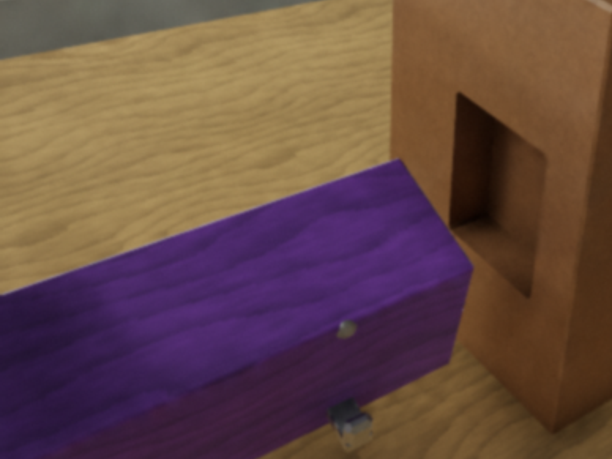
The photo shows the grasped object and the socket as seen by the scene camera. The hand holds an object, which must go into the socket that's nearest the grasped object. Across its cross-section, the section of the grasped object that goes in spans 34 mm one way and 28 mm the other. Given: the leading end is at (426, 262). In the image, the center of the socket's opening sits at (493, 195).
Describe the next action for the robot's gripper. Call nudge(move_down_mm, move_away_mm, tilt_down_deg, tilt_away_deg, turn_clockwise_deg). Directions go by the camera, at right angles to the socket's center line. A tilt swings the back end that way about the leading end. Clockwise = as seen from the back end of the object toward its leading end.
nudge(-7.7, 1.0, -1, -6, -16)
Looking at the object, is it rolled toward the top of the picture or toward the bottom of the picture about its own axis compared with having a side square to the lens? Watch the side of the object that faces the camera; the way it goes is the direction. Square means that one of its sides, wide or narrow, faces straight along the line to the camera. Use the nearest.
up
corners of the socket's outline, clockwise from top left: (456, 89), (547, 155), (530, 301), (448, 228)
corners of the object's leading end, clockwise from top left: (400, 154), (477, 267), (452, 363), (386, 258)
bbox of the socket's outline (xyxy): [448, 89, 547, 301]
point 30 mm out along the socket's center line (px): (364, 243)
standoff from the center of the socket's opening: 20 mm
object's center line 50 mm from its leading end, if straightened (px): (157, 371)
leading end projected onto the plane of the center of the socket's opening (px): (509, 229)
